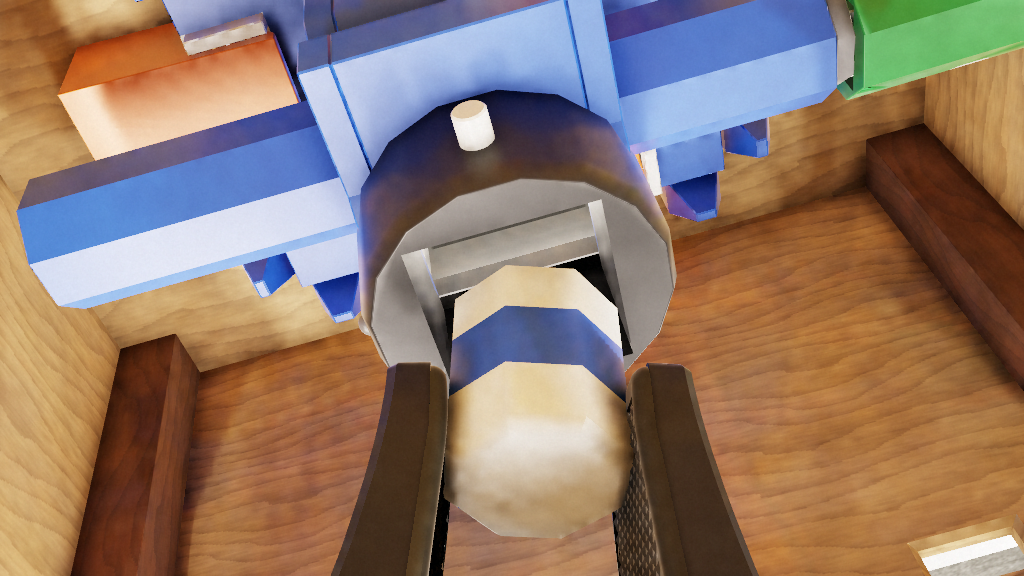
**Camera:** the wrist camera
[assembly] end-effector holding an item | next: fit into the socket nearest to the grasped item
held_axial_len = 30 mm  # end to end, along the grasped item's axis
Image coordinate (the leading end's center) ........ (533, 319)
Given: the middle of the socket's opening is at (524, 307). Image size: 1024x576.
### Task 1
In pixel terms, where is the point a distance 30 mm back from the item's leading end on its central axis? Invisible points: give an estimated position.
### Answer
(537, 490)

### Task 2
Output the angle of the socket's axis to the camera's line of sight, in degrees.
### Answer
41 degrees

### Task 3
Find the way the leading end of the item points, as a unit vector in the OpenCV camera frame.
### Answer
[0.00, -0.64, 0.76]

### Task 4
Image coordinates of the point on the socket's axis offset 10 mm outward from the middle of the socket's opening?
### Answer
(536, 354)

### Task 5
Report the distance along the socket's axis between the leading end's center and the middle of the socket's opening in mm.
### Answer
4.6 mm

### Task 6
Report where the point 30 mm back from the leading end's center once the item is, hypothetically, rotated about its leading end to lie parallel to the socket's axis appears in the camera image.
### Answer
(576, 486)

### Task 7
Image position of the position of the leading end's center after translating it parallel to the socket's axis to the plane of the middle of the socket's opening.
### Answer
(527, 298)

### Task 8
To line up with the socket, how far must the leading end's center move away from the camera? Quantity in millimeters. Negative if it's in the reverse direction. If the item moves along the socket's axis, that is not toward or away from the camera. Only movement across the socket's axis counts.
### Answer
1.6

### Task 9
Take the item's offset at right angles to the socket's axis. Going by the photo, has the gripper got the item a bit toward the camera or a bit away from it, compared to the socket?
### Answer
A bit toward the camera, 1.6 mm.
